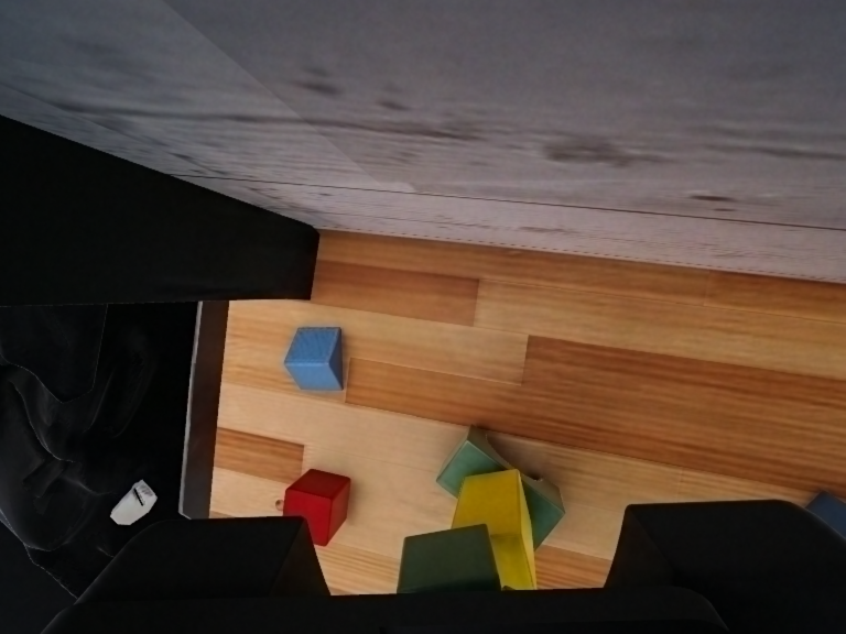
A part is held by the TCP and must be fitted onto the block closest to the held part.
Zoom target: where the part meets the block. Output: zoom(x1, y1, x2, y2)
zoom(340, 394, 580, 634)
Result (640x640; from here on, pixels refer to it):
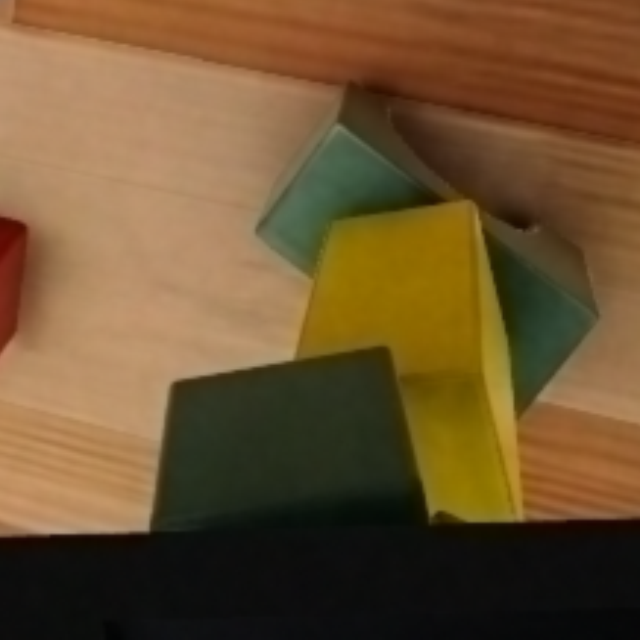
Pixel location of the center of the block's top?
(402, 481)
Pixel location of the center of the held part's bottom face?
(299, 468)
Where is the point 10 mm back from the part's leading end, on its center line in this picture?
(302, 519)
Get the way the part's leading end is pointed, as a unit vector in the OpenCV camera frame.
[0.03, -0.02, 1.00]
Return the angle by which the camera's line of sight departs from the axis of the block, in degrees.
33.7 degrees
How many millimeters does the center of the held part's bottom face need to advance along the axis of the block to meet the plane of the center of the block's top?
14 mm
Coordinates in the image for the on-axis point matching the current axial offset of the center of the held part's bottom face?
(397, 553)
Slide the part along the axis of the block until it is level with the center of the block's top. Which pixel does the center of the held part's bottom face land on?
(313, 404)
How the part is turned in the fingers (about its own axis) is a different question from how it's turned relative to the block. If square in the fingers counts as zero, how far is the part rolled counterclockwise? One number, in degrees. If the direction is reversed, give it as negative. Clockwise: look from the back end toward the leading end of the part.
7.9
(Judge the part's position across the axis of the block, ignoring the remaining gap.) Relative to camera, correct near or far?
Far
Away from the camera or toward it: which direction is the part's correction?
Away from the camera.
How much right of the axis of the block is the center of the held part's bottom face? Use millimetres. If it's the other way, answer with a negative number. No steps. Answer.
-14
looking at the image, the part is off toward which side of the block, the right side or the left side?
the left side
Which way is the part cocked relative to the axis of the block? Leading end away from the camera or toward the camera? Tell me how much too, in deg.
away, 2.9 degrees
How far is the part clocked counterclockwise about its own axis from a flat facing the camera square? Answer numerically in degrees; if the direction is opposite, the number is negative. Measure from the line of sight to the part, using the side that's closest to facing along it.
6.9
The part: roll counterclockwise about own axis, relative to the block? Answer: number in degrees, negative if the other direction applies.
-2.6
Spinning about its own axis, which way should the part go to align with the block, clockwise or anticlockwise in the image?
It should go anticlockwise.
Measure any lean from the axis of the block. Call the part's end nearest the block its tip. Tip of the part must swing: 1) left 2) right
2
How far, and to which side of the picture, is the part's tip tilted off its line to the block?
9.9° to the left
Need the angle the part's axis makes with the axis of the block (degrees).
10.3 degrees
